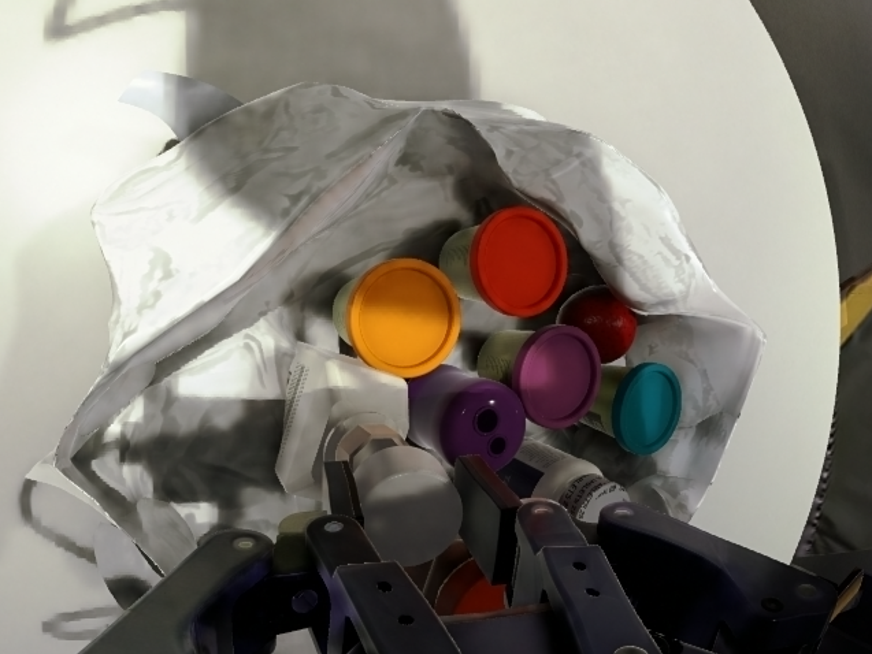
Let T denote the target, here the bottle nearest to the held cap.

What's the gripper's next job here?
Tilt the held cap's back end 10 degrees to the right and 5 degrees toward the top of the picture, pivoting on its leading end. Move the held cap 2.0 mm to the right and 1.4 mm toward the top of the picture. Then push it straight on.
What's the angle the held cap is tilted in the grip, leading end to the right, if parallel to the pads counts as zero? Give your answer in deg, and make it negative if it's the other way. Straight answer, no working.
0
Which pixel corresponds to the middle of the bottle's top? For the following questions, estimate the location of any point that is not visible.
(382, 469)
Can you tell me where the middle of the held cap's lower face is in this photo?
(398, 493)
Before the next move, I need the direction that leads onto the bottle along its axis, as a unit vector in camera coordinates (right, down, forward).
[-0.19, -0.08, 0.98]
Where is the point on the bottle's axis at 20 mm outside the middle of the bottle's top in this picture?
(404, 489)
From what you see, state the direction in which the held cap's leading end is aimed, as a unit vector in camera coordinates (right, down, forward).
[-0.02, -0.16, 0.99]
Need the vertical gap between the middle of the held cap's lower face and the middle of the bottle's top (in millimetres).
19.7 mm
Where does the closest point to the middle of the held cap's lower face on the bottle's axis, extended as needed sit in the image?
(404, 488)
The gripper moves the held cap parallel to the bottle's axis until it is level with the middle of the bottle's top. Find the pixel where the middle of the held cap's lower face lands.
(376, 473)
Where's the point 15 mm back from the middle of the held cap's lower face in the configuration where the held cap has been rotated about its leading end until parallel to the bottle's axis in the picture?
(417, 511)
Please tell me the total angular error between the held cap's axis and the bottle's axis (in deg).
11 degrees
